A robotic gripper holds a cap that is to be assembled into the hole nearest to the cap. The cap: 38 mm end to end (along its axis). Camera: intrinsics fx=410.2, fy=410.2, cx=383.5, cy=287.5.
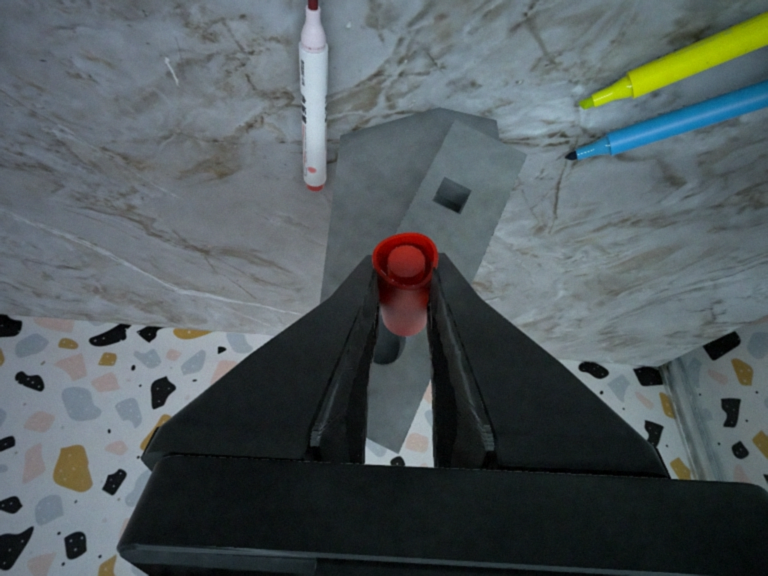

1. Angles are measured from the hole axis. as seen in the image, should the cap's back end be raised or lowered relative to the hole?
it should be lowered.
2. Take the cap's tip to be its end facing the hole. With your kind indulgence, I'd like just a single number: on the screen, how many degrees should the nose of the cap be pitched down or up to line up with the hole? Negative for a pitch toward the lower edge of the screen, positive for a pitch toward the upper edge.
+9°
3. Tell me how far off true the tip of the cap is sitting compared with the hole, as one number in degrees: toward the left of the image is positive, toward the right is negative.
-10°
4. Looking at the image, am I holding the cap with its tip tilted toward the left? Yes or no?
No
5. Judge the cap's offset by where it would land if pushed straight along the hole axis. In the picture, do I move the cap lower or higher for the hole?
Move it lower in the picture.
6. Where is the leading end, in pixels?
(405, 314)
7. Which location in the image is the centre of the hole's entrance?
(381, 339)
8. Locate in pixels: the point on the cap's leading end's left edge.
(382, 315)
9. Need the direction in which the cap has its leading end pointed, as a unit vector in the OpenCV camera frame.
[0.04, 0.44, 0.90]
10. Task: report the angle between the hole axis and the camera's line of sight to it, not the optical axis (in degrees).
12
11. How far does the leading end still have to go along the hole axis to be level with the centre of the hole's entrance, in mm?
Unclear when looking along the axis: probably 33 to 51 mm. A side view would settle it.
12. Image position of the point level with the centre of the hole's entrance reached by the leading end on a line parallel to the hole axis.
(389, 335)
